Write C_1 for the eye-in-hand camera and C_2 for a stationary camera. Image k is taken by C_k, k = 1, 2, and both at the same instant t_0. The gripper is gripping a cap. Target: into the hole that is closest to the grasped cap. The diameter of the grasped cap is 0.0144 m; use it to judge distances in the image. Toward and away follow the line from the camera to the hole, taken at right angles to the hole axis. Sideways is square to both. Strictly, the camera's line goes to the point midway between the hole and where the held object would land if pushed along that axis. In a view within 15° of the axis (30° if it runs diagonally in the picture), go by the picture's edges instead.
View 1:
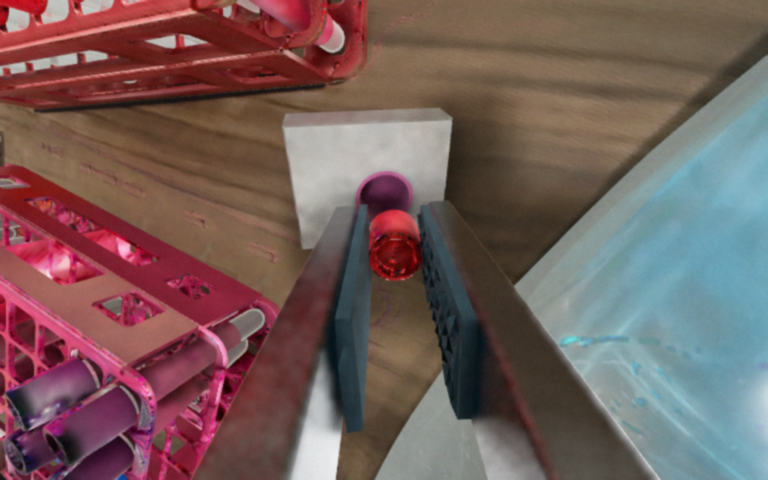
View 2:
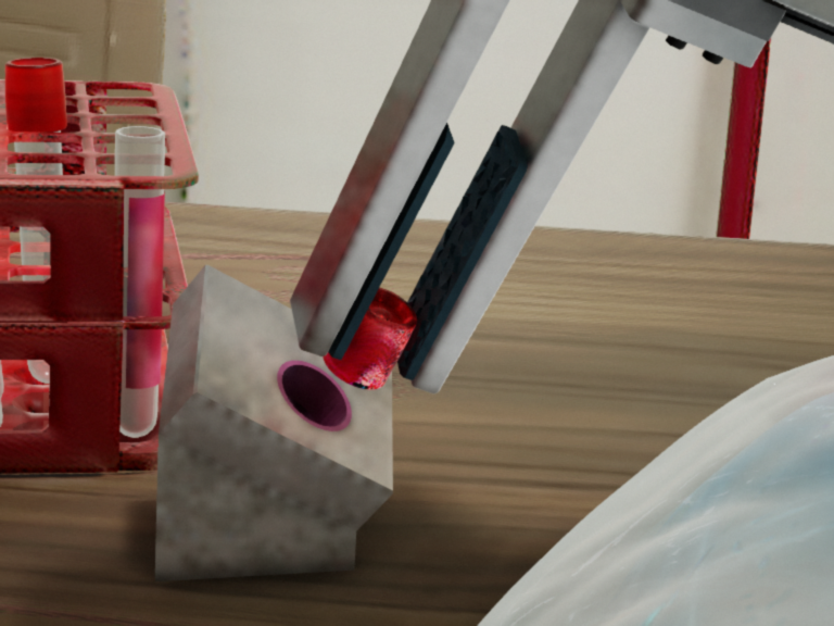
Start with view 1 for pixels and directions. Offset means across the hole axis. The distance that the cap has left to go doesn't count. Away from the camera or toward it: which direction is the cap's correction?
Toward the camera.

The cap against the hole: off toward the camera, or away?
away

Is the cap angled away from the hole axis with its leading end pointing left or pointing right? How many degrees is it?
right, 6°

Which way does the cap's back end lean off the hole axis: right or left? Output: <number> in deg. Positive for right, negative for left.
-6

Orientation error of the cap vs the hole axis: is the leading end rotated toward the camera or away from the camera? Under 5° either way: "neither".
away

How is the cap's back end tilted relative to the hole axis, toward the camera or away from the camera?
toward
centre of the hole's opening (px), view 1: [384, 198]
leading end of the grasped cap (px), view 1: [393, 232]
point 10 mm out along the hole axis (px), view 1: [390, 213]
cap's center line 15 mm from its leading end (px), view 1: [395, 256]
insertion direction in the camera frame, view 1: [-0.16, -0.54, 0.82]
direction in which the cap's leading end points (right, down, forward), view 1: [-0.01, -0.43, 0.90]
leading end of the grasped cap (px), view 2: [353, 367]
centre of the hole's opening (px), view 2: [314, 395]
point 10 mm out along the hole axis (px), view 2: [341, 366]
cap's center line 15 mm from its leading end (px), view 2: [385, 311]
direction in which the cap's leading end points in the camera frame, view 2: [-0.44, 0.77, 0.46]
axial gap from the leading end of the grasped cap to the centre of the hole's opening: 0.0140 m
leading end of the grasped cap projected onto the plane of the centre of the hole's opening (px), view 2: [315, 409]
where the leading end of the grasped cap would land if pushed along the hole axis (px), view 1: [385, 209]

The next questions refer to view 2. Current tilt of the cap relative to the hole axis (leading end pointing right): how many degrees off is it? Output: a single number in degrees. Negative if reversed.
12
